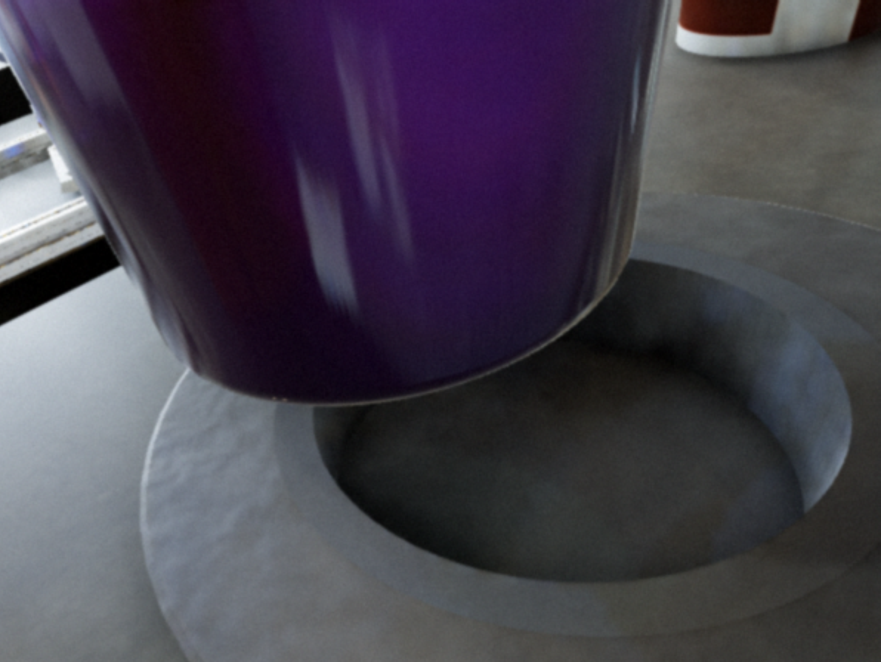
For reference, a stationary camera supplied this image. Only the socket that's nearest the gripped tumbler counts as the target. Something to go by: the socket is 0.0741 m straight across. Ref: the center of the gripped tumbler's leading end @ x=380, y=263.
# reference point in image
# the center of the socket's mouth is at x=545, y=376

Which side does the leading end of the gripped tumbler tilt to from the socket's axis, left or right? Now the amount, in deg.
1° right

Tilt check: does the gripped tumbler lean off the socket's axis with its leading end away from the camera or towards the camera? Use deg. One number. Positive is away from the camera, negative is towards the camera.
1

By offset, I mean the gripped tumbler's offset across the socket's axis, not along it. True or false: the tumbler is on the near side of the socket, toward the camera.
False

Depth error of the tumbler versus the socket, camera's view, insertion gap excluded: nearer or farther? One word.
farther
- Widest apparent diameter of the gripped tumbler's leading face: 460 px
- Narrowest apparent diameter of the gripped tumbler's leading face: 231 px
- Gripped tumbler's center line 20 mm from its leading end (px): x=353, y=127
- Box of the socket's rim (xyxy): [312, 256, 851, 581]
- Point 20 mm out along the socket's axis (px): x=549, y=259
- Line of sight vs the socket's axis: 51°
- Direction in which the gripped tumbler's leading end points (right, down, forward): [0.24, 0.71, 0.66]
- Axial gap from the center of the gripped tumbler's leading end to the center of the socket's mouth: 19.7 mm
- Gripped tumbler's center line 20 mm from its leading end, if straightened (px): x=356, y=125
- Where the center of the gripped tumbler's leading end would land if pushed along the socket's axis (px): x=397, y=367
